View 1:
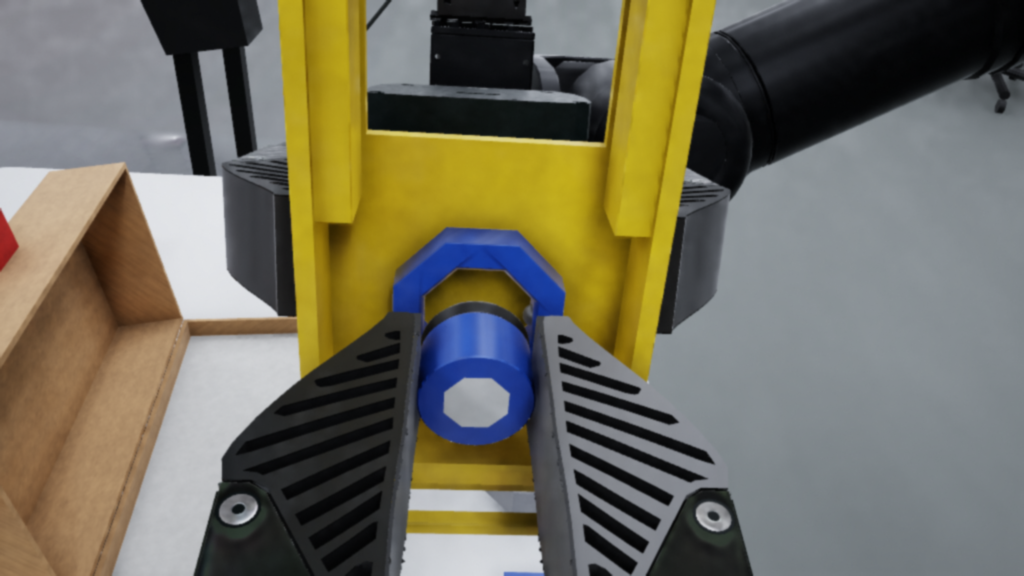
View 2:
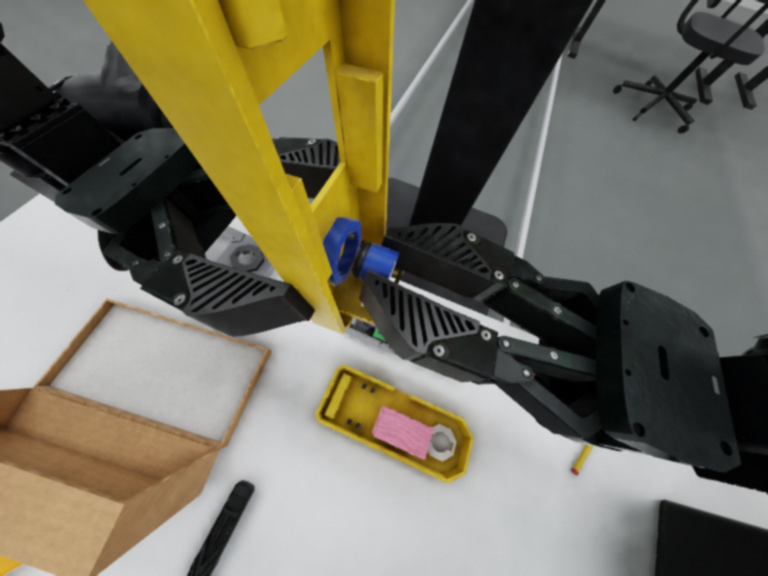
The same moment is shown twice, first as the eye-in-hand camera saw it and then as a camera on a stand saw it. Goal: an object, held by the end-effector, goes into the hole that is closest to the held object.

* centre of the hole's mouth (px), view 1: [477, 321]
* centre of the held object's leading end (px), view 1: [474, 339]
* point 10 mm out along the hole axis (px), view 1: [478, 346]
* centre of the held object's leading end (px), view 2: [359, 258]
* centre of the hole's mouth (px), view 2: [348, 253]
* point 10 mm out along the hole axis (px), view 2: [364, 259]
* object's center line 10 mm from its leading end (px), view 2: [375, 265]
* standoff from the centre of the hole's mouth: 7 mm
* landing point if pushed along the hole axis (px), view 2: [347, 255]
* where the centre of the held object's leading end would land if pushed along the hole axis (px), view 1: [474, 322]
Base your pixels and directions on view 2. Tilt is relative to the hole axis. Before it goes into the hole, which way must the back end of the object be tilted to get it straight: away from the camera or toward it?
The back end must be tilted 5° toward the camera.
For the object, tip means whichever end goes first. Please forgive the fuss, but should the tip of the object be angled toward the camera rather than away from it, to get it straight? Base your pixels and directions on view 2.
No
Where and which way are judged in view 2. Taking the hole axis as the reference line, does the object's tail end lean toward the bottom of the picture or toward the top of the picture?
down
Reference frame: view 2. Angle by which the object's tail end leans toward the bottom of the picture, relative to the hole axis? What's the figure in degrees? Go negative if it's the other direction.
2
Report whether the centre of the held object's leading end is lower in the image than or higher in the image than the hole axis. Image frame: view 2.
lower
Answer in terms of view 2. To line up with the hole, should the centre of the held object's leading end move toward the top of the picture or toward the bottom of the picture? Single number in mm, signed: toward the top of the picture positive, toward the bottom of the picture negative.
1
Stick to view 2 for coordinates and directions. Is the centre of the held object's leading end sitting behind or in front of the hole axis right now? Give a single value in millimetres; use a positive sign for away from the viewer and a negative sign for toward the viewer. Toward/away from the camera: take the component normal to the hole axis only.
0
